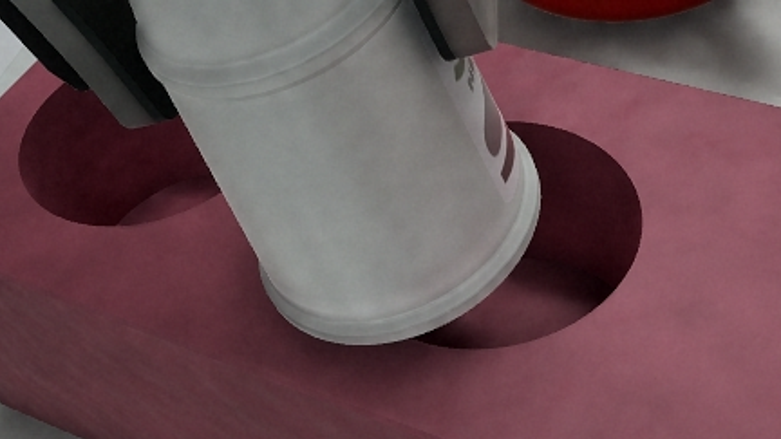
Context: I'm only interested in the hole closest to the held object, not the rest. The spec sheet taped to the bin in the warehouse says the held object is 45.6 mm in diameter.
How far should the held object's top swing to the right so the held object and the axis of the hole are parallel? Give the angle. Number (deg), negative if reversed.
10
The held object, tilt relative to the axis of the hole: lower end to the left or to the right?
Right
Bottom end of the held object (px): (399, 226)
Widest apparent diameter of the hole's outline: 305 px
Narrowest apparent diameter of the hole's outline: 224 px
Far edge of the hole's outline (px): (462, 126)
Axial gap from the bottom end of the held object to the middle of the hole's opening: 4.8 mm
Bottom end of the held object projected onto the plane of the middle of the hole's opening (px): (405, 246)
